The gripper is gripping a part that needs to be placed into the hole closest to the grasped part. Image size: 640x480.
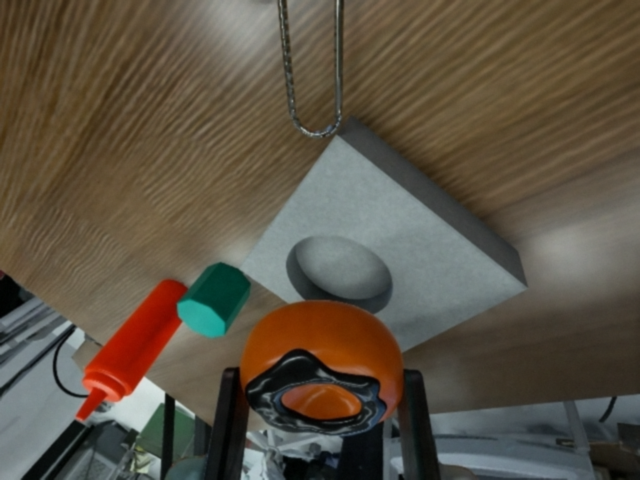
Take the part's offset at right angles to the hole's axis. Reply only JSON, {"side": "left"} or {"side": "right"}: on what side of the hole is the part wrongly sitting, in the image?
{"side": "right"}

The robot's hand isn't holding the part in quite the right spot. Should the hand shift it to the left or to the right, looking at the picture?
It should shift it to the left.

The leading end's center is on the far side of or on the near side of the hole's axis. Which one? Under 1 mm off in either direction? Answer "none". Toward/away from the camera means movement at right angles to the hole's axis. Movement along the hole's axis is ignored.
Near side

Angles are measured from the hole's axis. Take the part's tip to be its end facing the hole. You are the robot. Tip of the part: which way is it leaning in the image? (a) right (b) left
b

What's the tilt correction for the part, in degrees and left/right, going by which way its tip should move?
15° right

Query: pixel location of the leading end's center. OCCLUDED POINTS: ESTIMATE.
[323, 342]

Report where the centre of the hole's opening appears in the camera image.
[337, 280]

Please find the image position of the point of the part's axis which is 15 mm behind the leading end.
[322, 377]

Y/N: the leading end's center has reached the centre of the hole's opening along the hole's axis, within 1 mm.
No

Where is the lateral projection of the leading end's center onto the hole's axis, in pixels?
[307, 361]

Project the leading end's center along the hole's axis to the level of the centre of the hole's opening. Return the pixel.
[351, 260]
